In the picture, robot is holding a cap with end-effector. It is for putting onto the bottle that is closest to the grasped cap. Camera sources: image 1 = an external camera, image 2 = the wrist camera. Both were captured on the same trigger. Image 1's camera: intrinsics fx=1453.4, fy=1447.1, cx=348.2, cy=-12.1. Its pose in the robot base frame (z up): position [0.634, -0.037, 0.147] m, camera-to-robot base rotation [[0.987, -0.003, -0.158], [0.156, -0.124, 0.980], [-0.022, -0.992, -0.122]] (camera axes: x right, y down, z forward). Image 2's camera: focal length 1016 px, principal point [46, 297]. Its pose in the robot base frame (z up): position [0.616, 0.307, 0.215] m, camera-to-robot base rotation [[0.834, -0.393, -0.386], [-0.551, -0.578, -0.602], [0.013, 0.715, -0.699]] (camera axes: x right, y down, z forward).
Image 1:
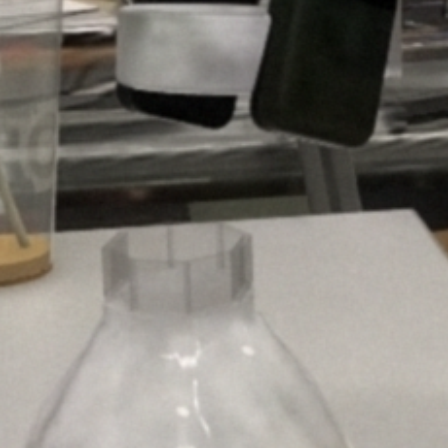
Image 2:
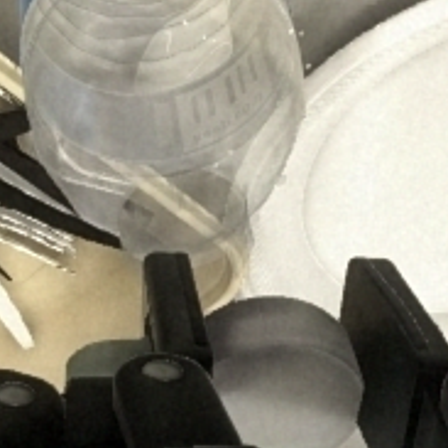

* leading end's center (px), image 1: [211, 84]
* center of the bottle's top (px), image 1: [176, 240]
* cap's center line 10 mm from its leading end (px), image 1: [213, 21]
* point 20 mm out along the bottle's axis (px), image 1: [172, 120]
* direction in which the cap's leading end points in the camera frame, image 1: [-0.03, 1.00, 0.03]
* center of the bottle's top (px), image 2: [187, 253]
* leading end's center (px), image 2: [259, 361]
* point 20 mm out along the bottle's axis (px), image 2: [200, 334]
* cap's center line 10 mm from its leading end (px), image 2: [269, 405]
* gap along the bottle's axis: 26.8 mm
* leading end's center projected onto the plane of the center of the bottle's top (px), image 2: [236, 250]
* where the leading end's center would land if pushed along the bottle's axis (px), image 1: [217, 250]
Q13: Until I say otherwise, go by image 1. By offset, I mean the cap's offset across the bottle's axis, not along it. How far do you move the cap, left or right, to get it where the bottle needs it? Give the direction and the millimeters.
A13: 6.4 mm left
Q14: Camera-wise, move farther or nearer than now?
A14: Farther
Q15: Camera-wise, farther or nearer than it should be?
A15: Nearer
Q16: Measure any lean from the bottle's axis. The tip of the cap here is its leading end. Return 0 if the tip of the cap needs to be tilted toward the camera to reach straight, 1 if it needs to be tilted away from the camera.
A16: 1
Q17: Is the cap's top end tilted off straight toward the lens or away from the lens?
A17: Away from the lens, 5 degrees.
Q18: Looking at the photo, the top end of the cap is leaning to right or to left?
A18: right
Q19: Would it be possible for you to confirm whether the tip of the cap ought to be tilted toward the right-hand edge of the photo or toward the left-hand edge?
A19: It ought to be tilted toward the right-hand edge.
